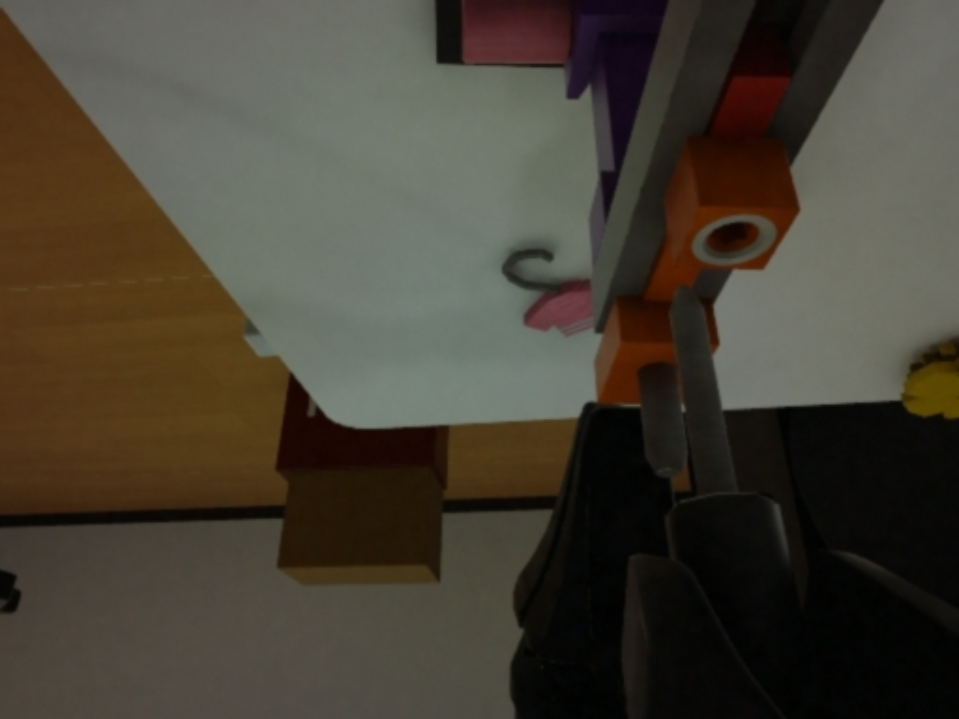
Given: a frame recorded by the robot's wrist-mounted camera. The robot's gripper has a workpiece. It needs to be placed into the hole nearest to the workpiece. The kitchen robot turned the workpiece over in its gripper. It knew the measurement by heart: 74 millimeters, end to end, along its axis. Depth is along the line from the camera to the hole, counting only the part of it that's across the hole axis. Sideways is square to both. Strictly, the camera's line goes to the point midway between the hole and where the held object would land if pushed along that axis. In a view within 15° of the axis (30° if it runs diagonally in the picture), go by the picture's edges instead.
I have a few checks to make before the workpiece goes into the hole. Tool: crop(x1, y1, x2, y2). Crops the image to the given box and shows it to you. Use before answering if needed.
crop(520, 160, 850, 490)
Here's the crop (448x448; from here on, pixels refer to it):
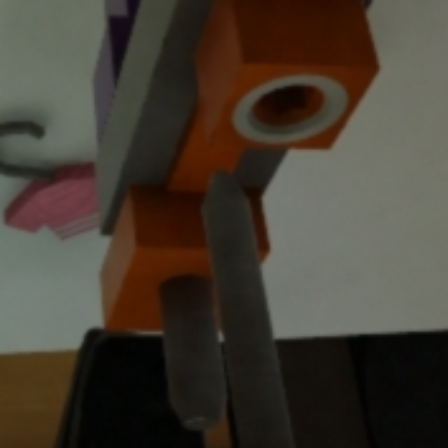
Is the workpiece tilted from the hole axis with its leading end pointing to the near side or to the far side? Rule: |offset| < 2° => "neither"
near side
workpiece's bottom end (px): (219, 172)
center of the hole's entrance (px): (289, 110)
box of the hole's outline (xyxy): [250, 87, 328, 132]
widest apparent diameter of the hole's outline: 79 px
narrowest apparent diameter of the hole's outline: 43 px
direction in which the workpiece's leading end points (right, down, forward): [-0.03, -0.90, 0.44]
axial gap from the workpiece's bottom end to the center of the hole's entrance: 9.4 mm
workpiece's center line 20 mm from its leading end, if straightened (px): (239, 305)
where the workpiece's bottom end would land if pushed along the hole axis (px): (211, 116)
